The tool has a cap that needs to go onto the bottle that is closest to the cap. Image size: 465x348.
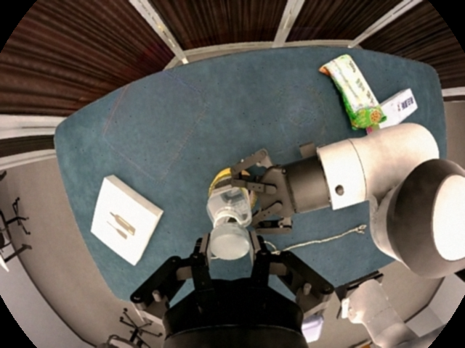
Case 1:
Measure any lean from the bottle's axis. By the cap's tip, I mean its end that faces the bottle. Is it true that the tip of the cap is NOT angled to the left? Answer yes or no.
no
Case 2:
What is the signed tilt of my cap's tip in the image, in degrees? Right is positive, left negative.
-7°
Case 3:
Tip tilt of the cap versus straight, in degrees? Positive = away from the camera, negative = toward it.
-14°
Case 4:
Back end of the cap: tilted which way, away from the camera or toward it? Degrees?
Away from the camera, 14°
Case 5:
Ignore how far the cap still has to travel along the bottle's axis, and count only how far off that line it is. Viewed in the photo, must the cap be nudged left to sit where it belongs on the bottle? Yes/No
Yes
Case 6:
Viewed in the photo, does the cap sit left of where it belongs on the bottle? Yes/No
No
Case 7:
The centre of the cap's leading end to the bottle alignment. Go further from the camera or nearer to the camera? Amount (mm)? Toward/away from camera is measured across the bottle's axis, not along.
Further, 6.4 mm
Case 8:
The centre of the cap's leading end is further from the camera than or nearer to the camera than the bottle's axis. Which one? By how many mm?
Nearer, 6.4 mm
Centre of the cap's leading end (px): (229, 236)
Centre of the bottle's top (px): (227, 227)
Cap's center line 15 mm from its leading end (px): (230, 246)
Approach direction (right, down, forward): [0.04, -0.20, 0.98]
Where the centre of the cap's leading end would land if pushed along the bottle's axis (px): (231, 223)
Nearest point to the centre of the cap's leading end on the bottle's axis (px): (225, 240)
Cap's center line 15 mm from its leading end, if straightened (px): (228, 243)
